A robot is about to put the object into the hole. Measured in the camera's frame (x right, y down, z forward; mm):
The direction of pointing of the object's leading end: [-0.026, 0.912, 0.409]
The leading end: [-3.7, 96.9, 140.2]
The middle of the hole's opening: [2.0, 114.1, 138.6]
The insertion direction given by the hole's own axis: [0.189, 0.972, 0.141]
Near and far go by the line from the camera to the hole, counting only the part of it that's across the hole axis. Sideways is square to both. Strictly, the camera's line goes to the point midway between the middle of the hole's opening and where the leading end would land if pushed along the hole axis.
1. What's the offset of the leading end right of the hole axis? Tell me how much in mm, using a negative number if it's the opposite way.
-1.6
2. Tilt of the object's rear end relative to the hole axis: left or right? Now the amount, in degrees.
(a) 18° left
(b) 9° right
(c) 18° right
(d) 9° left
b
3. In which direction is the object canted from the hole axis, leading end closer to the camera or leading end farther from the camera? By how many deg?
farther, 18°
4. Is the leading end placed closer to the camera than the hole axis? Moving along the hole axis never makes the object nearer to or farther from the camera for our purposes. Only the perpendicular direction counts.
no
